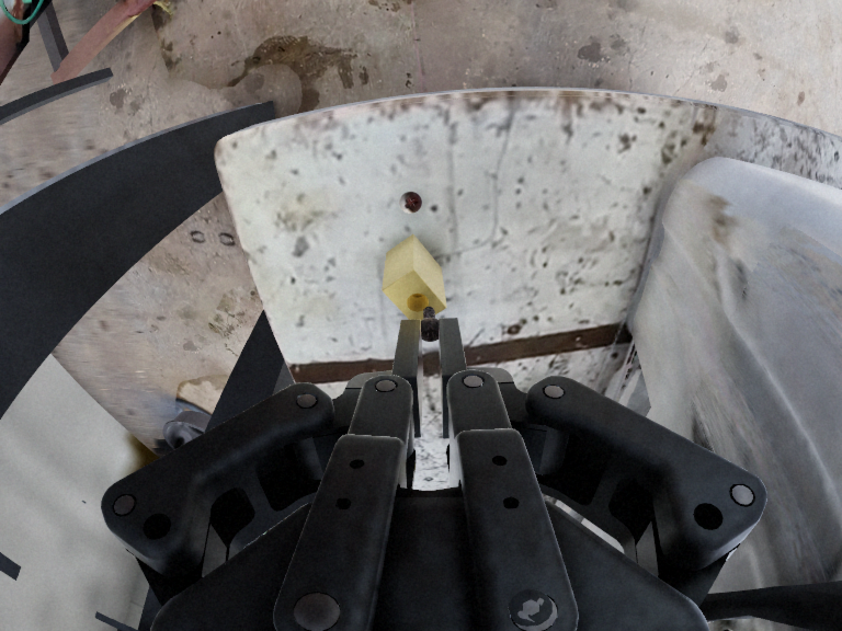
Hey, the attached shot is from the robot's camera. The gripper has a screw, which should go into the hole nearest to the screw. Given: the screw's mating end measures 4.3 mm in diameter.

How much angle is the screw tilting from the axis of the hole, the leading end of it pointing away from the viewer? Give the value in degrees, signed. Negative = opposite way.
3

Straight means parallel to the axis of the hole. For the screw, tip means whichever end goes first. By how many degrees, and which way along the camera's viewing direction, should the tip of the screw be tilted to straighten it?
3° toward the camera

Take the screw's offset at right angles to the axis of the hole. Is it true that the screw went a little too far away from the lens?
Yes

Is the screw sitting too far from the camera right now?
Yes

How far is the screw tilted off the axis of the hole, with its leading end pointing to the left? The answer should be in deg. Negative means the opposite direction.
0

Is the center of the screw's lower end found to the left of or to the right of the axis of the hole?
right

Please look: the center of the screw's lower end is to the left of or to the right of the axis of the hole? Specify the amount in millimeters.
right, 4 mm
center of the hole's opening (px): (417, 302)
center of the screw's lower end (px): (428, 307)
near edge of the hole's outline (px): (417, 293)
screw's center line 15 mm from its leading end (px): (429, 330)
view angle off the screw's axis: 31 deg
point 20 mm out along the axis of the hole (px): (418, 335)
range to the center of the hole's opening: 14.5 cm
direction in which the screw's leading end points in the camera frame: [-0.02, -0.53, 0.85]
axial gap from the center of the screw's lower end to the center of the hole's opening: 1 mm
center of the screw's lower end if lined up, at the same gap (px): (417, 304)
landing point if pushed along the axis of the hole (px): (428, 305)
